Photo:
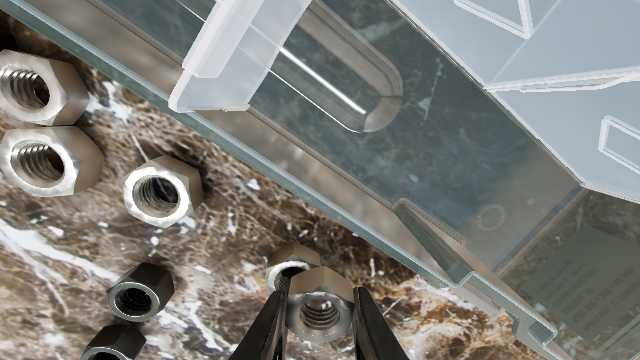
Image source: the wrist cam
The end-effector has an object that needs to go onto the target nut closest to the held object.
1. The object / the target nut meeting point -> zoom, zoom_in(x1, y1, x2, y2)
zoom_in(220, 180, 400, 360)
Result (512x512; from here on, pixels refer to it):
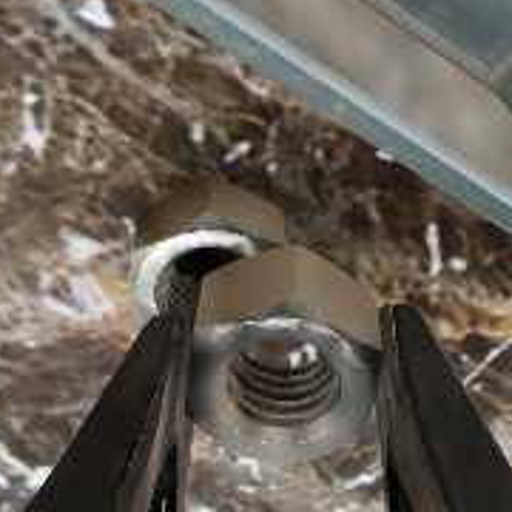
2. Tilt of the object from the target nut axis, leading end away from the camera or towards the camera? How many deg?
Towards, 0.5°
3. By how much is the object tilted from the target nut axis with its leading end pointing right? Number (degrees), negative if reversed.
5.5
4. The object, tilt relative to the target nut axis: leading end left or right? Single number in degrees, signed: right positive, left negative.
5.5
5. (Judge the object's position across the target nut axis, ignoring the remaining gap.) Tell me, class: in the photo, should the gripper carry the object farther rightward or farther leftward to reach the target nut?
It should carry it farther leftward.
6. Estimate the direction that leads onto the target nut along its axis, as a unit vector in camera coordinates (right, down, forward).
[-0.08, -0.29, 0.96]
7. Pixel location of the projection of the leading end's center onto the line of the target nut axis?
(208, 332)
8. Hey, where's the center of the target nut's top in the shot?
(209, 293)
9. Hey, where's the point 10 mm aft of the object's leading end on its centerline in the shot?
(282, 377)
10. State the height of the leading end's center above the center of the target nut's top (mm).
8.1 mm
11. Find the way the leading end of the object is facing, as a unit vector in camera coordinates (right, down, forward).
[0.02, -0.30, 0.95]
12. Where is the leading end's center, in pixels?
(283, 319)
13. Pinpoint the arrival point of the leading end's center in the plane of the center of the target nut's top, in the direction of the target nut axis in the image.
(279, 281)
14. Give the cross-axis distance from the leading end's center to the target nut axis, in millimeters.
10.7 mm
